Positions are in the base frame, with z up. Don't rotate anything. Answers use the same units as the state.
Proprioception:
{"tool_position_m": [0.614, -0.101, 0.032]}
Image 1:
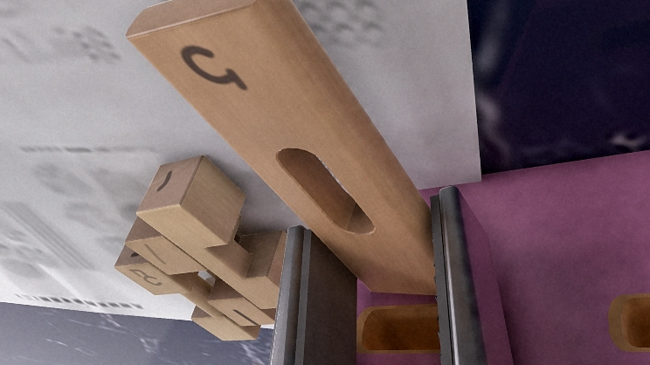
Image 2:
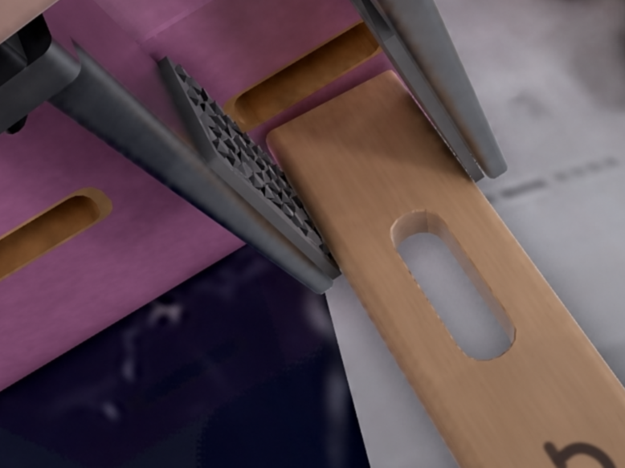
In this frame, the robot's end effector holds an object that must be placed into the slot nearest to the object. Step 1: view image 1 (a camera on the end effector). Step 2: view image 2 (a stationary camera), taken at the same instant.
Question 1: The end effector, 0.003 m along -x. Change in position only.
[-0.003, 0.000, 0.000]
